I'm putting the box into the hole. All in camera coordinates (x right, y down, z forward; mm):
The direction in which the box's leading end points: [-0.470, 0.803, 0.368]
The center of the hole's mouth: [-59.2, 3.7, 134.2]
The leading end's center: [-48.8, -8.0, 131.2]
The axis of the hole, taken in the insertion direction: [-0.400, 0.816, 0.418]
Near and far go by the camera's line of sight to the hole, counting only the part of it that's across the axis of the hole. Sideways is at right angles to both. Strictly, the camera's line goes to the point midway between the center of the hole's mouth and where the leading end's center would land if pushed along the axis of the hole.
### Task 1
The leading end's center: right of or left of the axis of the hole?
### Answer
Right
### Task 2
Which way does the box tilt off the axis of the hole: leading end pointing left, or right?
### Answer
Left
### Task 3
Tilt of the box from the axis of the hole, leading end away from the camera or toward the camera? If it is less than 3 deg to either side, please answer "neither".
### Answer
neither
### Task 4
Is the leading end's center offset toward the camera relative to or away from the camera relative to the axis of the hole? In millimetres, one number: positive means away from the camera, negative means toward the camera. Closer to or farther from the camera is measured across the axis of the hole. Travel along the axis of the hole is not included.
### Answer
1.5
